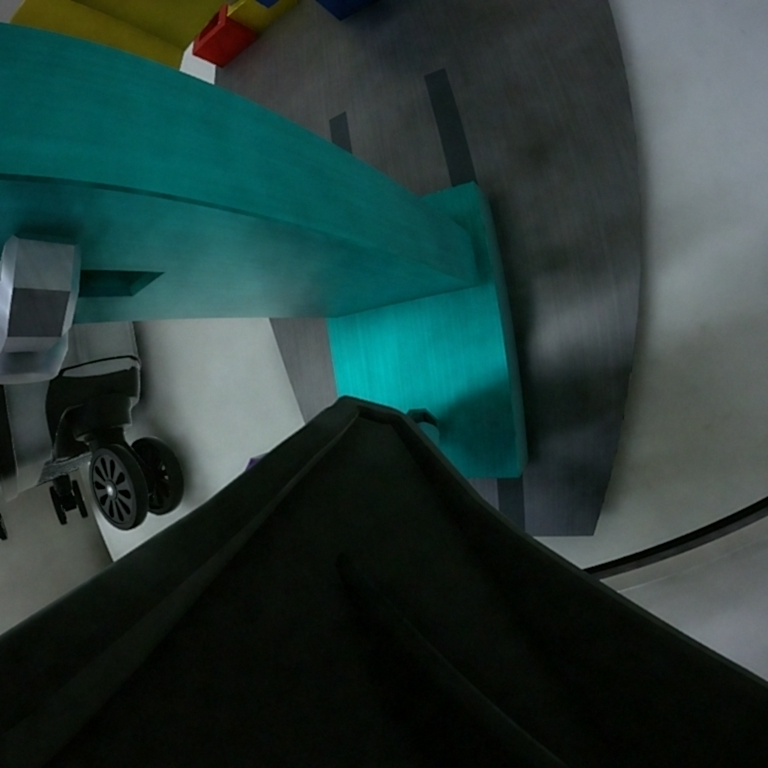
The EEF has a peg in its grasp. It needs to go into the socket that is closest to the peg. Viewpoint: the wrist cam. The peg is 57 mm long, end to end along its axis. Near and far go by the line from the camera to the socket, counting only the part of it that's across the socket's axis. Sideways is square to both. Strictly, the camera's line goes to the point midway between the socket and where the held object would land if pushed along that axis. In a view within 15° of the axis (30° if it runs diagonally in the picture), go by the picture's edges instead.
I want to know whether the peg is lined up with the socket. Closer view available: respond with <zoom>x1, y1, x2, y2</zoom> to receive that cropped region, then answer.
<zoom>380, 380, 480, 480</zoom>
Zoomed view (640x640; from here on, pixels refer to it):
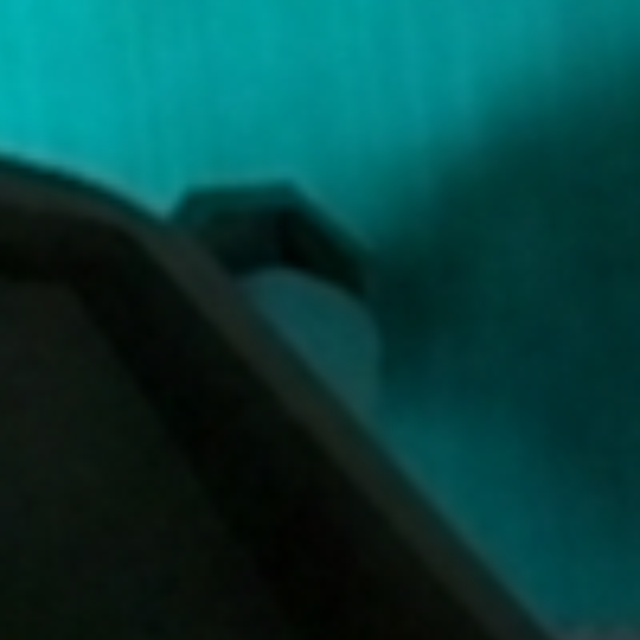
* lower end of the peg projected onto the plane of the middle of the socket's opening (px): (330,341)
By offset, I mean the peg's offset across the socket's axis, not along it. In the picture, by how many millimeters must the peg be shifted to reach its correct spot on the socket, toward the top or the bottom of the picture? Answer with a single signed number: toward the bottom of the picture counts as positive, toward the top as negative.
-2 mm
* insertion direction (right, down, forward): [0.50, -0.13, 0.86]
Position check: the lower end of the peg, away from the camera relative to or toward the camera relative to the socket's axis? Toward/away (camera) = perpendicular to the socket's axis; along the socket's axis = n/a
toward
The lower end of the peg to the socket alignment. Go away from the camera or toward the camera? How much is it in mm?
away, 3 mm
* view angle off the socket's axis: 29 degrees
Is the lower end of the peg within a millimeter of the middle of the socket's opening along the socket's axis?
yes
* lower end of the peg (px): (324,345)
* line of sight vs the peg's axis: 27 degrees
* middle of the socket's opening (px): (255,318)
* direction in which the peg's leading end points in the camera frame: [0.49, -0.11, 0.86]
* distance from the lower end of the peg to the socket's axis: 4 mm
